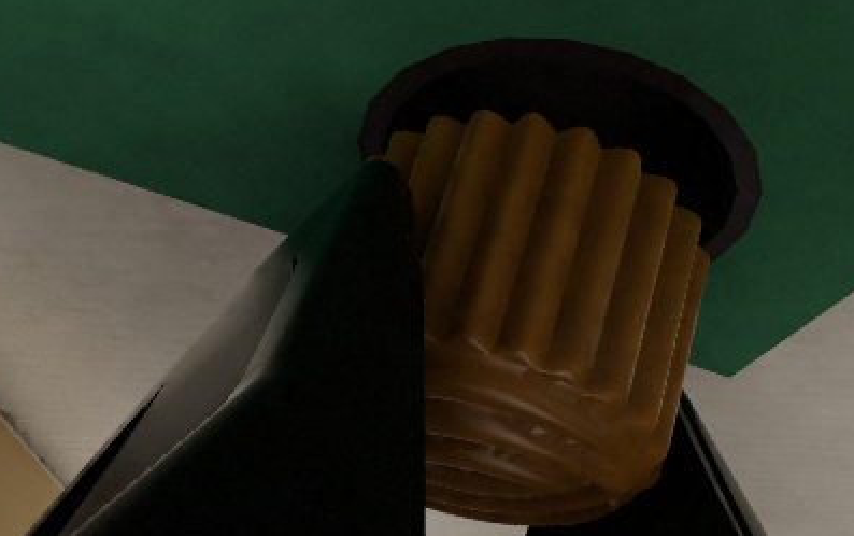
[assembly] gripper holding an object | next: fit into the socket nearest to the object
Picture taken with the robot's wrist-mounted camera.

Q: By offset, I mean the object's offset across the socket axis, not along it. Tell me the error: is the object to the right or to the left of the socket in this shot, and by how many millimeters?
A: To the left, 2 millimeters

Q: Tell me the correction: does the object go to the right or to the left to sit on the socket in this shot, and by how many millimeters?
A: To the right, 2 millimeters

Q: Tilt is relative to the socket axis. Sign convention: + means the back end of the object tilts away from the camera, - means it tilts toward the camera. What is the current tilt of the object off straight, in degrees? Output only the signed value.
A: -6

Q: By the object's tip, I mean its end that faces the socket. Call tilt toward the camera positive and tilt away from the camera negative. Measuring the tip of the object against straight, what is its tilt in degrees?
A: -6°

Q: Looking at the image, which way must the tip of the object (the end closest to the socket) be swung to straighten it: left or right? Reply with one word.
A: left

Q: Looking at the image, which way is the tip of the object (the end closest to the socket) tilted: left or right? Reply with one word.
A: right

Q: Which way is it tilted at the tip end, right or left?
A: right
